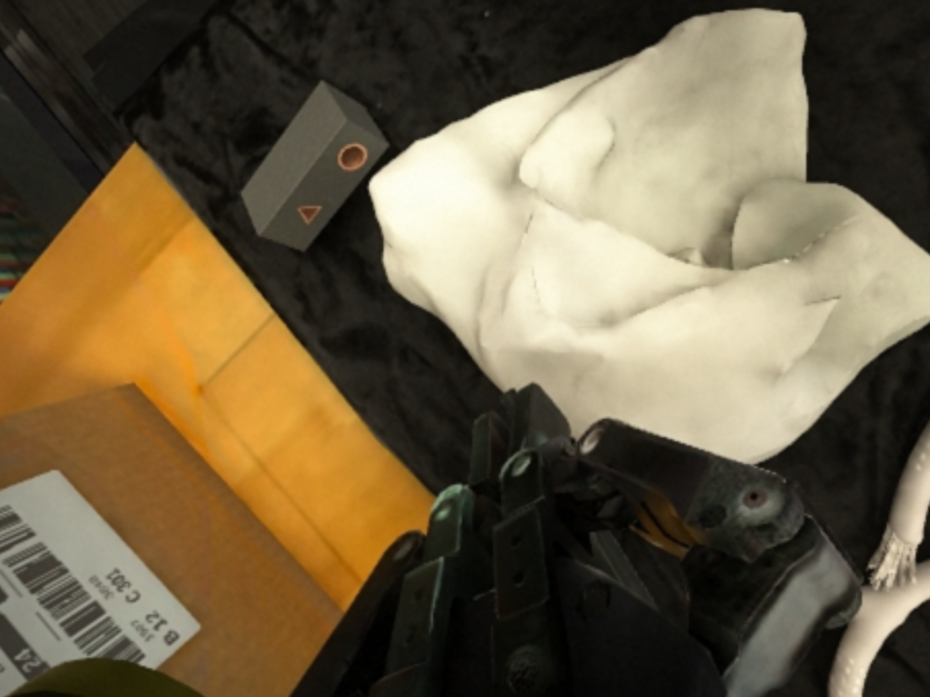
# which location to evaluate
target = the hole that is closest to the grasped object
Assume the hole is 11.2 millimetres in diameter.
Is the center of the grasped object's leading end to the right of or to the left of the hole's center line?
Right

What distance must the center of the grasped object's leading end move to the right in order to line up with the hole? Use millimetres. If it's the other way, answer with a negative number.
-2.9

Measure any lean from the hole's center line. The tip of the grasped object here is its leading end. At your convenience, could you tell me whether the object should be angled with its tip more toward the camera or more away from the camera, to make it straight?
Away
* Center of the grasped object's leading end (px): (506, 392)
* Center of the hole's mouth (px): (352, 157)
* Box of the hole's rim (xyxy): [340, 146, 364, 167]
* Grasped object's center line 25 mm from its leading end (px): (546, 457)
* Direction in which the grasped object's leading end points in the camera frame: [-0.52, -0.84, 0.16]
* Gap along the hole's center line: 140.0 mm
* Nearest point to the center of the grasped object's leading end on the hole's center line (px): (497, 394)
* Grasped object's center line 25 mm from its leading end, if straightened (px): (544, 454)
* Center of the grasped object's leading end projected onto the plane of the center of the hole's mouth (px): (359, 156)
